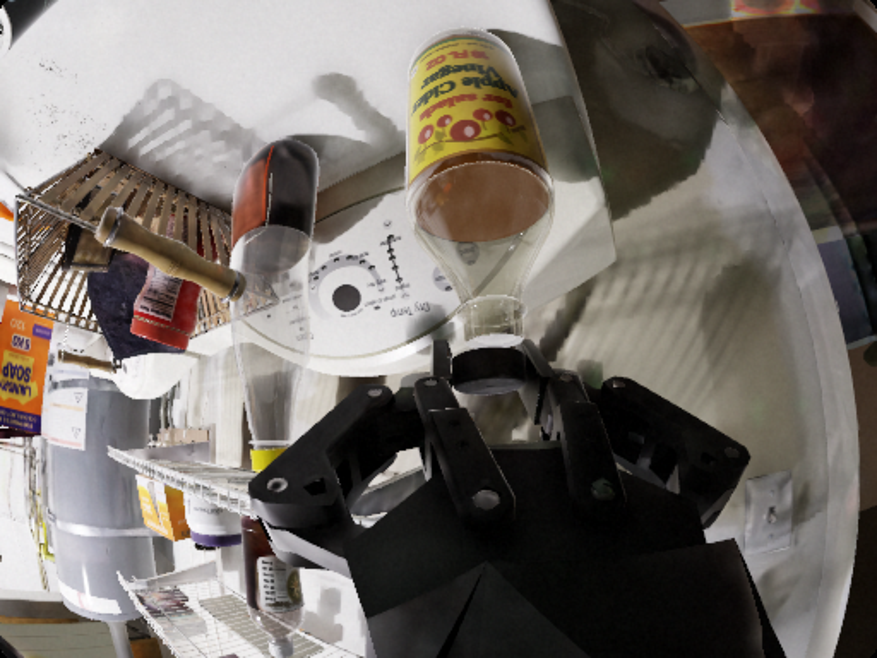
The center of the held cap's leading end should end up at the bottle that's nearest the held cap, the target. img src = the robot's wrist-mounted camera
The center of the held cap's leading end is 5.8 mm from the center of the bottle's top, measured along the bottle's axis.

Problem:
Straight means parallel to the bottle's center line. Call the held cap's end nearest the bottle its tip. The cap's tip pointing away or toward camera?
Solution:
away
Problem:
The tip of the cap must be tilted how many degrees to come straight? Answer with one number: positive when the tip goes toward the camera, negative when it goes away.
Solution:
+6°
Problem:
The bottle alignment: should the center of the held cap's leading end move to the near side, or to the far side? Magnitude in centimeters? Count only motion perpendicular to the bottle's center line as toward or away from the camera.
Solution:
Unclear from this view: somewhere between 1.30 cm to the near side and 0.10 cm to the near side. A closer look or another angle would help.
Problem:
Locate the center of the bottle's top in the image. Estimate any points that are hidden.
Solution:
(494, 342)
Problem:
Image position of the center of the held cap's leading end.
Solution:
(488, 359)
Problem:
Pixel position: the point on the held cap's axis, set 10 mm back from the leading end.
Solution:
(489, 383)
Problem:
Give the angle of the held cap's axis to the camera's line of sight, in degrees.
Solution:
72
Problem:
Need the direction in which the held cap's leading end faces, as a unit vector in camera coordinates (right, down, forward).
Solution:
[-0.02, -0.92, 0.40]
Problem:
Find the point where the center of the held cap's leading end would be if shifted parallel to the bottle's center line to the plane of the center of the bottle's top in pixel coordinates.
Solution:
(487, 345)
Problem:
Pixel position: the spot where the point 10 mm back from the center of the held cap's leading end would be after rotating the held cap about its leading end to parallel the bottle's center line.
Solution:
(489, 383)
